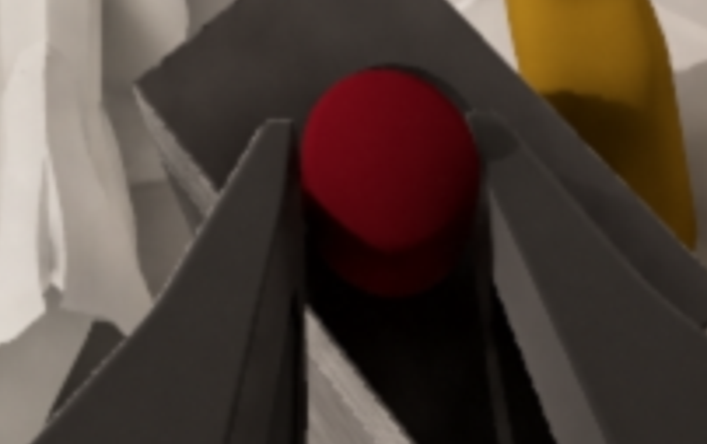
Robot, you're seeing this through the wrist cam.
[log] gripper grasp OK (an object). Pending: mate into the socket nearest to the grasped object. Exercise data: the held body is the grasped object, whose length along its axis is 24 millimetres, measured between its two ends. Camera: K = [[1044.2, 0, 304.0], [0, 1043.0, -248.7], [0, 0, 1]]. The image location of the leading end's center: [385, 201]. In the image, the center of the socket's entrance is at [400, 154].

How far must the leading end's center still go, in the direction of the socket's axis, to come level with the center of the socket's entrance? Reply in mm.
Hard to tell from nearly end-on: about 0 to 11 mm. A look from the side would help.
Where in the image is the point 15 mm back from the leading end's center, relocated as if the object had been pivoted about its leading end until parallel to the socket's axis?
[401, 170]
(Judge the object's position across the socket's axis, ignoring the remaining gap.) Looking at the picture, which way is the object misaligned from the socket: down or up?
Down
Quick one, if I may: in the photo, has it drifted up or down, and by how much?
Down, 5 mm
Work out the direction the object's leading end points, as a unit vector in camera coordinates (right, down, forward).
[-0.03, 0.52, 0.85]
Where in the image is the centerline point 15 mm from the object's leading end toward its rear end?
[400, 175]
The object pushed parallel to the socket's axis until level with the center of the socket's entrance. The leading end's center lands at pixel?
[382, 207]
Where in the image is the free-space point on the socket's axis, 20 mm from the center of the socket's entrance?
[424, 105]
